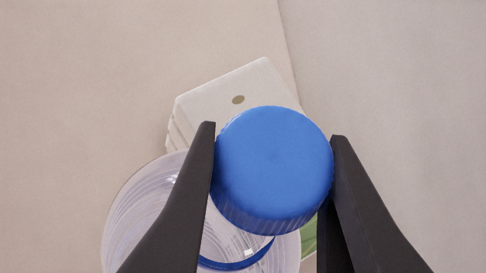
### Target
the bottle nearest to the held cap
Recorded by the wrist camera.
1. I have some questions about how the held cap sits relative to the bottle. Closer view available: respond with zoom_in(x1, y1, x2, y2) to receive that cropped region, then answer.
zoom_in(140, 23, 390, 273)
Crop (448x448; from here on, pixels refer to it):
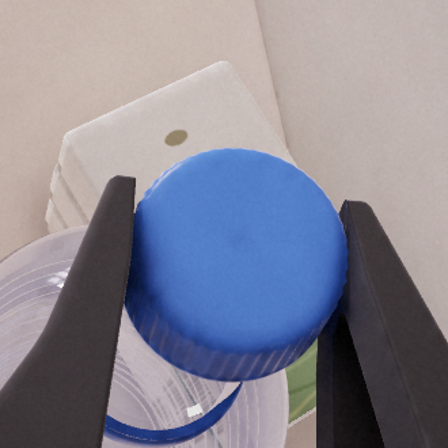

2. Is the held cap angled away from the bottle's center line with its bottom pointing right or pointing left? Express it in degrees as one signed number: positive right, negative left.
5

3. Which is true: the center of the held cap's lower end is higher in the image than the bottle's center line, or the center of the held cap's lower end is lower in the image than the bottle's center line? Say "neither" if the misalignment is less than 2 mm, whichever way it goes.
higher

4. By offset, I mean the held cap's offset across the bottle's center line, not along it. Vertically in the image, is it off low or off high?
High

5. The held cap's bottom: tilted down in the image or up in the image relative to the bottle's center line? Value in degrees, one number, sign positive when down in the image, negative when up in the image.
3

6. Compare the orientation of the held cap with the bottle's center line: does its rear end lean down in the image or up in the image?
up

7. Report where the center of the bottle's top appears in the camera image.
(168, 325)

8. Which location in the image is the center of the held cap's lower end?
(226, 277)

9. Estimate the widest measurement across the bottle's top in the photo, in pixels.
183 px

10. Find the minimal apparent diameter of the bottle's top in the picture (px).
172 px

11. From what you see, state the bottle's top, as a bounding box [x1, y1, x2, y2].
[78, 240, 255, 416]

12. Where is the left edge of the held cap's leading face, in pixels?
(119, 274)

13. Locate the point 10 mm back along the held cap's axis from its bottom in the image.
(238, 251)

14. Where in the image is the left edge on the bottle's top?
(76, 320)

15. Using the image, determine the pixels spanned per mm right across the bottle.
7.0

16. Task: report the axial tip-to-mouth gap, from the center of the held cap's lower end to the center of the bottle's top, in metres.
0.0058 m

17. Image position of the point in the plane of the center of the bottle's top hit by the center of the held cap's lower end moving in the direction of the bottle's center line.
(216, 289)
